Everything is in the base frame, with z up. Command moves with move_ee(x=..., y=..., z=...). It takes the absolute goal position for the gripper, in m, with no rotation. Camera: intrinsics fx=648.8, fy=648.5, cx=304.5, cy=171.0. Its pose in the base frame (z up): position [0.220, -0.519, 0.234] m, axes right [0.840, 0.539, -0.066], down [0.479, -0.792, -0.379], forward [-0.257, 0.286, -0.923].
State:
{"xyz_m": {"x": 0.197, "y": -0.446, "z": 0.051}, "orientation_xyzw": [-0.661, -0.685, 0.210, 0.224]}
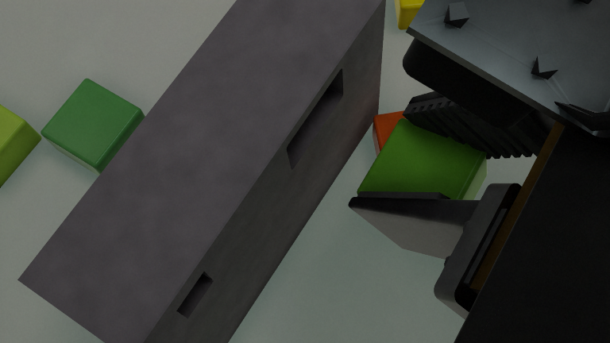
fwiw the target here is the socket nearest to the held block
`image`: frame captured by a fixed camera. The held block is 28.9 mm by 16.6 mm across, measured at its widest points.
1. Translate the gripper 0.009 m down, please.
move_ee(x=0.197, y=-0.446, z=0.042)
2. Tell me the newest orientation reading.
[-0.661, -0.685, 0.210, 0.224]
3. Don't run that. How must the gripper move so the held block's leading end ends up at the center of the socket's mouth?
move_ee(x=0.177, y=-0.451, z=0.070)
